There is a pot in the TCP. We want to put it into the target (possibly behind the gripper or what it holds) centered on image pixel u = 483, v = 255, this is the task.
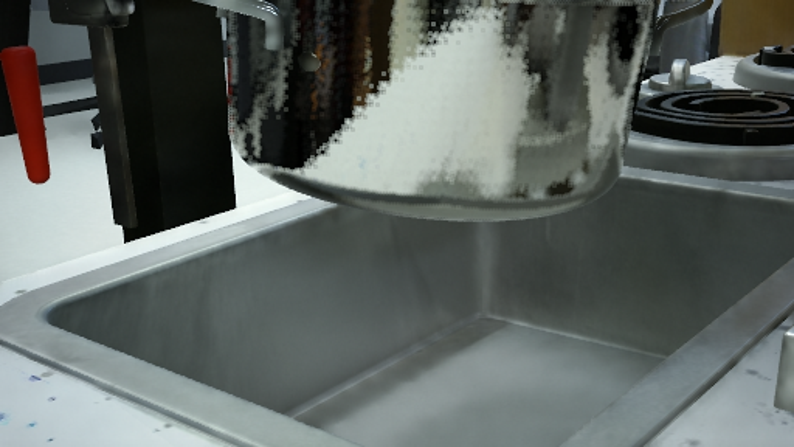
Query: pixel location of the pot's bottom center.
(422, 169)
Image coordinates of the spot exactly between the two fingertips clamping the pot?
(467, 21)
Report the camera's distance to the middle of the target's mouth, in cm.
32.1 cm
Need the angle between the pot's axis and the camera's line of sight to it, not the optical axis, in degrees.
74 degrees
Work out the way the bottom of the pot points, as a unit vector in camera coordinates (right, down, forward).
[-0.09, 0.94, 0.32]
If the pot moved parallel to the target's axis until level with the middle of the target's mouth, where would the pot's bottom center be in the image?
(424, 256)
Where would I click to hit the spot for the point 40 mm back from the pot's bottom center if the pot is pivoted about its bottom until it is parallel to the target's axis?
(418, 37)
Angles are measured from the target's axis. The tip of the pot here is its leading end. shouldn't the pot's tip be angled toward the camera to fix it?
yes
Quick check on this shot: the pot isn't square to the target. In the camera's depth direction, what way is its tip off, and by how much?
Away from the camera, 2°
